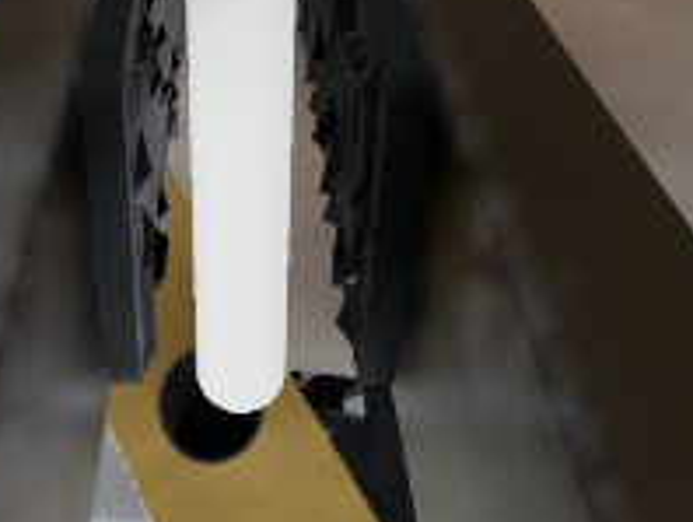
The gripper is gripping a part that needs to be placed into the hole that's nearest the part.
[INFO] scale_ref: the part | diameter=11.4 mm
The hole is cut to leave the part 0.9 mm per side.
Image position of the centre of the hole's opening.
(211, 402)
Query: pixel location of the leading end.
(241, 375)
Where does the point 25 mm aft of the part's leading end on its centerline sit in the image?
(240, 234)
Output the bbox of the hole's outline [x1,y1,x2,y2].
[162, 348, 260, 459]
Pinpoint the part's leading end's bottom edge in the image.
(241, 416)
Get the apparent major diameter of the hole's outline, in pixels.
110
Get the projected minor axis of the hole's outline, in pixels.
98
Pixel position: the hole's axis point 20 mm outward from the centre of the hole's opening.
(204, 364)
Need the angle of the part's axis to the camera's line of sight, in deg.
37
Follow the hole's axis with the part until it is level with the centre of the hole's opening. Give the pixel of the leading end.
(241, 383)
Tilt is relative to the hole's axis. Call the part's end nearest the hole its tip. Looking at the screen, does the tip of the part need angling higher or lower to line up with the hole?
Higher
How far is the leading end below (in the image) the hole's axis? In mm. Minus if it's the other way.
-2
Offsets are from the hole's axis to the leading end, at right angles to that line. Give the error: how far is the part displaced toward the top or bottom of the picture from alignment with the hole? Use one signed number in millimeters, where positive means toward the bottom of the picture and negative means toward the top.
-2 mm
